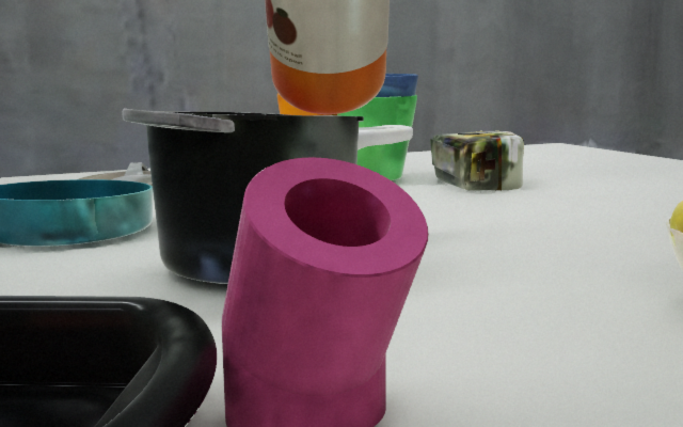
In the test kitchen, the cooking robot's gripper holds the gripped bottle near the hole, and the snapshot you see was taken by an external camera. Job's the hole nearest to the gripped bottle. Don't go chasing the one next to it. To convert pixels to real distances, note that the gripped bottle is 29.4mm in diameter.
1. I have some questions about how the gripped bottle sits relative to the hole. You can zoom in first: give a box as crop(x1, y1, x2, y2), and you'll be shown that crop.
crop(120, 0, 510, 390)
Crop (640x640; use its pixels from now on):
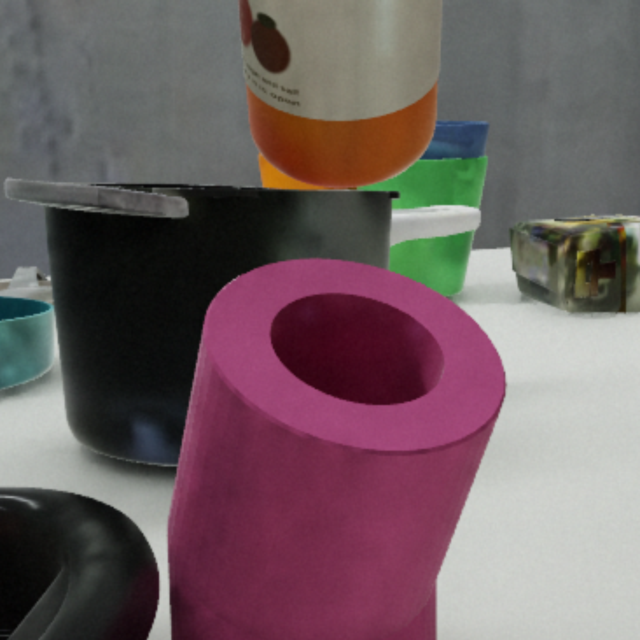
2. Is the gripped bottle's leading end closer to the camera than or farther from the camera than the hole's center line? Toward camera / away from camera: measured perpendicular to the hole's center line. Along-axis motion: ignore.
Farther
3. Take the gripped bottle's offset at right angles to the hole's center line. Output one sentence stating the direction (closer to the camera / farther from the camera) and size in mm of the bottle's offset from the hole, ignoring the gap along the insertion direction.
The bottle is 3 mm farther from the camera.
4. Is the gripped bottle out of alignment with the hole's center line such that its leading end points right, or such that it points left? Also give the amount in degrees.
Right, 12 degrees
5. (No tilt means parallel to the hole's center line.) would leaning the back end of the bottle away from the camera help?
yes
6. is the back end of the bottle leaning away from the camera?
no
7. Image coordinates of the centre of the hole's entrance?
(358, 346)
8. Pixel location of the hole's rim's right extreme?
(444, 368)
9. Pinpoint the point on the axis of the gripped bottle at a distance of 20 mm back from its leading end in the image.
(340, 35)
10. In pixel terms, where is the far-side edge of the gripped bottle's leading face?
(353, 106)
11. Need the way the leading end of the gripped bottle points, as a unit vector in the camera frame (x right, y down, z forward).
[0.01, 0.73, 0.69]
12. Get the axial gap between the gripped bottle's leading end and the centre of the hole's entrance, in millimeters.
34 mm
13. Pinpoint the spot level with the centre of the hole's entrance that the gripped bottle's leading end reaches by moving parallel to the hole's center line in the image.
(302, 321)
